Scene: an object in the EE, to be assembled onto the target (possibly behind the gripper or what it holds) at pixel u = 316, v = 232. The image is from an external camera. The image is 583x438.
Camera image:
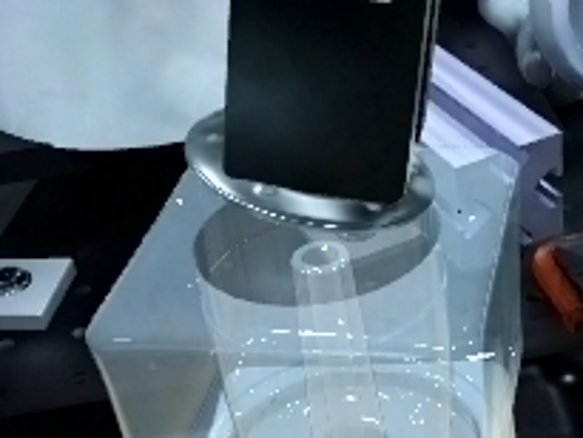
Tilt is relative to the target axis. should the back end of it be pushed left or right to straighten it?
left
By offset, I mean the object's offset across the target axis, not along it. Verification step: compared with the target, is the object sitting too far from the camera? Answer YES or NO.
YES
